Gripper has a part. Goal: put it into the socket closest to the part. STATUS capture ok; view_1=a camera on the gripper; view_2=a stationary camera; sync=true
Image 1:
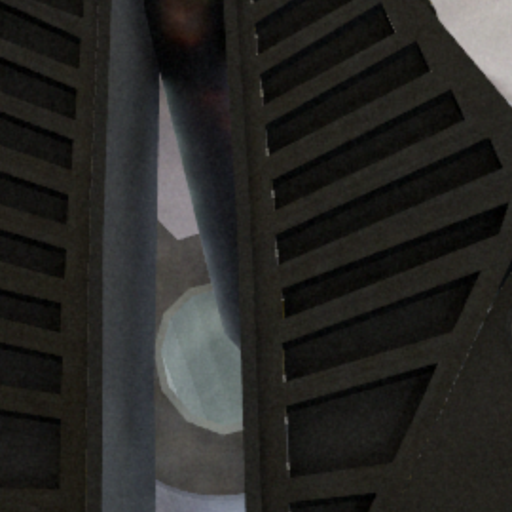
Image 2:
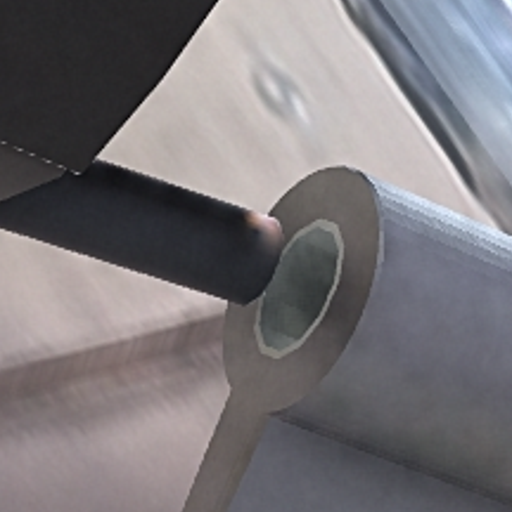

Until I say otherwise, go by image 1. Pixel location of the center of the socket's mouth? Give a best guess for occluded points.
[222, 355]

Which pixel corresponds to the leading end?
[263, 319]

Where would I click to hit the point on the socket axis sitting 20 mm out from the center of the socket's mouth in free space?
[196, 274]

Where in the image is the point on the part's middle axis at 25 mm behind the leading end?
[235, 194]

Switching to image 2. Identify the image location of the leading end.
[265, 264]

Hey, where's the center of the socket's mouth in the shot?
[298, 288]

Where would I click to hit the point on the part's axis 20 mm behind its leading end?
[122, 217]

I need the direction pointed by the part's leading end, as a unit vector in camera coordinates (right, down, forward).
[0.87, 0.28, 0.40]

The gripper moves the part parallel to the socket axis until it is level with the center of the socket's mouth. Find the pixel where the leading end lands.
[280, 270]

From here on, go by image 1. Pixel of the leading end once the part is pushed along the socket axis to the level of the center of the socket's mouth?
[265, 327]

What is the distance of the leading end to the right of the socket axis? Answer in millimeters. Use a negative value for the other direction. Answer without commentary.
+5.8

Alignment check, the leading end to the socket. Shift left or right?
left

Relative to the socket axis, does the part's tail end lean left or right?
right

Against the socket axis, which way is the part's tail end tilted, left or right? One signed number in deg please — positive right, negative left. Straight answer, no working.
+2

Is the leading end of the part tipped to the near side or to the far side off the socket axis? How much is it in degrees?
5° to the near side

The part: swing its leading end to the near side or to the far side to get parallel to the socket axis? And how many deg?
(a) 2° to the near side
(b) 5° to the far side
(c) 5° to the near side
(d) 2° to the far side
b

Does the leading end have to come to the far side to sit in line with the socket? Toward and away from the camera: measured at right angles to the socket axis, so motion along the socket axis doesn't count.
no

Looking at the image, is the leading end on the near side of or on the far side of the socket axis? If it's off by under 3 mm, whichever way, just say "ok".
ok

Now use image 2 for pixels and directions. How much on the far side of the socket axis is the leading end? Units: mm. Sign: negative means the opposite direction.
+5.8

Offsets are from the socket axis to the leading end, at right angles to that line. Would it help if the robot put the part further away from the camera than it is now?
No

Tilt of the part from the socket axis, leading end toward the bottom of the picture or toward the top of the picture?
up

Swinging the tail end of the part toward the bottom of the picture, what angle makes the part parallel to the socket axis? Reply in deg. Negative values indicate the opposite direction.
-4
